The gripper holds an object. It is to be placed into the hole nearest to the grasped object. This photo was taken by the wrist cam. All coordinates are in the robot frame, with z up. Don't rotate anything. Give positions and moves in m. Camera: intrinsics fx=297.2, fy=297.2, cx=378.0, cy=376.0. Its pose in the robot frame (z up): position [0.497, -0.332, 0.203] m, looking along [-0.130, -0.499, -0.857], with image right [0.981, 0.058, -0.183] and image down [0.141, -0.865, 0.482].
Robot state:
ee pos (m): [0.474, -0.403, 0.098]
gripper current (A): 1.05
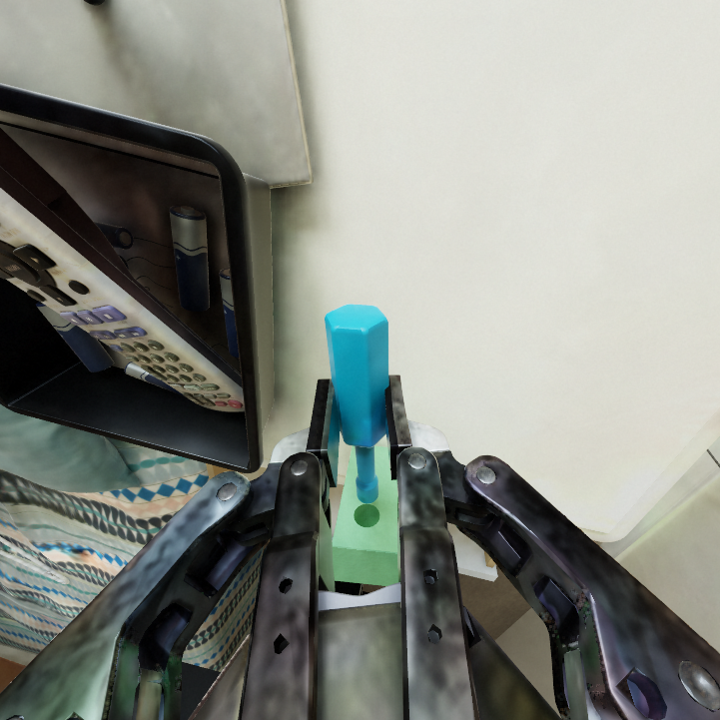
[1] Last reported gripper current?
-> 1.05 A
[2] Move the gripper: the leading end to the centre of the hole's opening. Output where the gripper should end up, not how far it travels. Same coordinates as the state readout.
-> [0.474, -0.419, 0.100]
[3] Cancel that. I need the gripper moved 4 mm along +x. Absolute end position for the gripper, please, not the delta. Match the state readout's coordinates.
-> [0.478, -0.403, 0.098]
